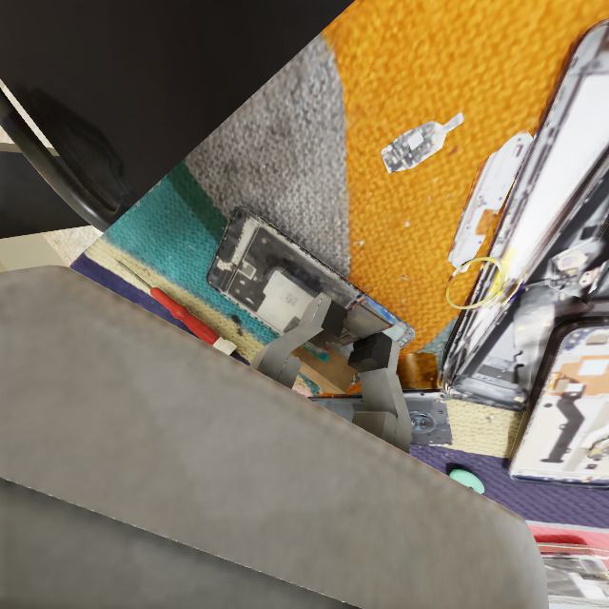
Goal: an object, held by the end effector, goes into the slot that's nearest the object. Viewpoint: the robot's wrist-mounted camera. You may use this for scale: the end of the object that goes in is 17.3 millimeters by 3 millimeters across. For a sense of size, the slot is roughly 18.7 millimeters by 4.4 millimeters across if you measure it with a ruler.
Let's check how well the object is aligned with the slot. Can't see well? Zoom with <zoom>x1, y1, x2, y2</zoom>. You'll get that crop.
<zoom>260, 280, 380, 400</zoom>
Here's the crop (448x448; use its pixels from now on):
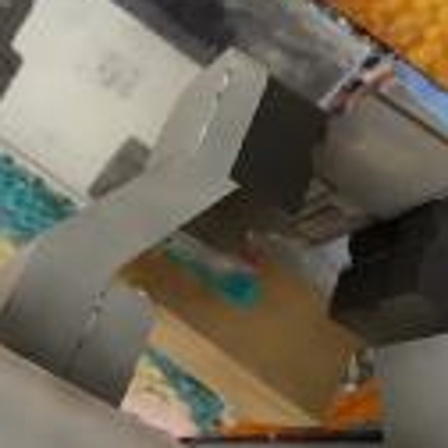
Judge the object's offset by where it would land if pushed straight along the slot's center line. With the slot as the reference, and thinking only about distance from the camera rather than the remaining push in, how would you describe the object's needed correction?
Further from the camera
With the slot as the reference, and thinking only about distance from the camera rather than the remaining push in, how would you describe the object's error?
Closer to the camera than the target
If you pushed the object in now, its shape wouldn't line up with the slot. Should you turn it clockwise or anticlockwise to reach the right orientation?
Turn it clockwise.
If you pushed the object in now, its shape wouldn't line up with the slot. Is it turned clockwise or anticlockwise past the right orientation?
It's turned anticlockwise past it.
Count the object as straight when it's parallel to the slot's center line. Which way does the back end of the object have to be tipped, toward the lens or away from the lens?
Toward the lens
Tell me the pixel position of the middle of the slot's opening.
(204, 261)
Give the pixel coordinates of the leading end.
(188, 250)
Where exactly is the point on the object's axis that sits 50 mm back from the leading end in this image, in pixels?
(371, 163)
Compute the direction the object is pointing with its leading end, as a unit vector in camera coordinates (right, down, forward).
[-0.44, 0.37, 0.82]
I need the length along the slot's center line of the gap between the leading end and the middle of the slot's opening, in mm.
4.5 mm
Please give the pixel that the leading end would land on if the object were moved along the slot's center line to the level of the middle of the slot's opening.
(180, 254)
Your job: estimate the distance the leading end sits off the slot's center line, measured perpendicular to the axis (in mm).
4.7 mm
